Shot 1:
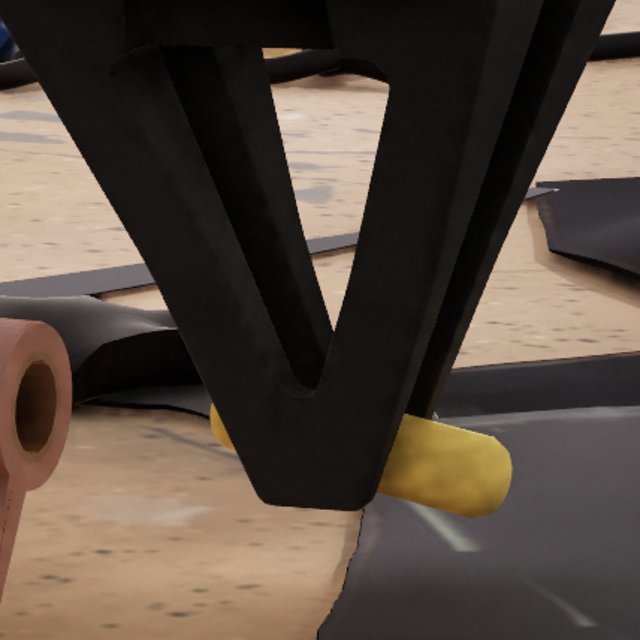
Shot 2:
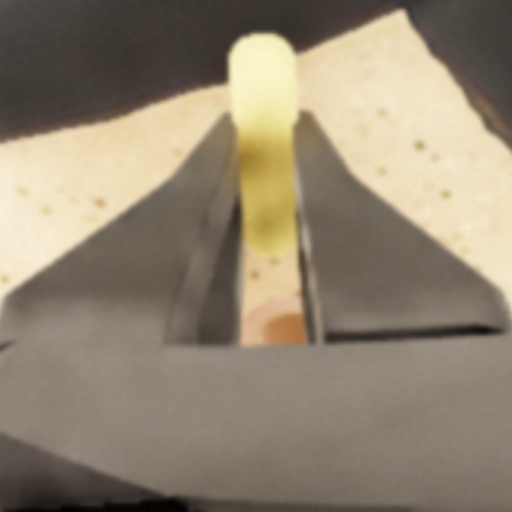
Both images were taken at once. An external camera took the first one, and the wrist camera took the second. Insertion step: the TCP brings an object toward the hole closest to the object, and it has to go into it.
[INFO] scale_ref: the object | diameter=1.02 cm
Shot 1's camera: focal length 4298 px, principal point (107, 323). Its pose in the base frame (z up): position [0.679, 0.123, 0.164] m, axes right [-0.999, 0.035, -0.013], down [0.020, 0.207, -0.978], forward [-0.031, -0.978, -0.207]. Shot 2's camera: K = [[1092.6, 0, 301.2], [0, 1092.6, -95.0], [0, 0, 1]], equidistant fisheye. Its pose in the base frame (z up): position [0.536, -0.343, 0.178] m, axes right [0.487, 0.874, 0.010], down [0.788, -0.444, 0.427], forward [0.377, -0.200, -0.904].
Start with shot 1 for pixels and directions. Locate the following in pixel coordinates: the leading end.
(217, 406)
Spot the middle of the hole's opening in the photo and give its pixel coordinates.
(36, 406)
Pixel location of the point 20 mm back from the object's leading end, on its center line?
(362, 445)
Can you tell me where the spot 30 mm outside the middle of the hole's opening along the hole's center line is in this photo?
(249, 427)
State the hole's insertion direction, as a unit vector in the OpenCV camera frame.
[-0.91, -0.08, 0.42]
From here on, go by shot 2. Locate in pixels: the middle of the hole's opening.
(292, 336)
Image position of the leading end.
(273, 249)
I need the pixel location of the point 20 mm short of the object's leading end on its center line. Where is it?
(267, 147)
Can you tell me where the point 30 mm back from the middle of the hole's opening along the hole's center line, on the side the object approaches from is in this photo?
(285, 219)
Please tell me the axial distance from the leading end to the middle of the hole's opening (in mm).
24.6
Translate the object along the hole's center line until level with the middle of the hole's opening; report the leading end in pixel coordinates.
(280, 343)
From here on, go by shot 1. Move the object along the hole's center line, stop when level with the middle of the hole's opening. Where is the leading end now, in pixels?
(43, 390)
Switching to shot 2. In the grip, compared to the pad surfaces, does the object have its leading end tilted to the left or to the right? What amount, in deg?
0 deg
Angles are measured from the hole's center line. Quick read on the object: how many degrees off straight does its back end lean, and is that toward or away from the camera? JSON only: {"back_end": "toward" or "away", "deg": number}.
{"back_end": "away", "deg": 9}
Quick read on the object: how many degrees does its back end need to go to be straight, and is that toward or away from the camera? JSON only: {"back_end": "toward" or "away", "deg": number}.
{"back_end": "toward", "deg": 9}
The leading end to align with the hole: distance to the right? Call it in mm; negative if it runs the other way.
2.4
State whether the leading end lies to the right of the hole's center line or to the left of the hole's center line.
left
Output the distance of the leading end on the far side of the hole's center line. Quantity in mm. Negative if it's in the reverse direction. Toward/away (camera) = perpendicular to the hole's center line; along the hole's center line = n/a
-1.6
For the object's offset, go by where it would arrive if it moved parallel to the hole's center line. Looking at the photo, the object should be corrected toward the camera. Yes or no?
No
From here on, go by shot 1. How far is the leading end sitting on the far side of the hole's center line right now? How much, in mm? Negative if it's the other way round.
1.8
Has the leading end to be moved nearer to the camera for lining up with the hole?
yes
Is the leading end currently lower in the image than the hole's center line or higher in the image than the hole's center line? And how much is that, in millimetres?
2.2 mm higher
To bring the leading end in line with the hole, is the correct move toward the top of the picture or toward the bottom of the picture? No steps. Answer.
down
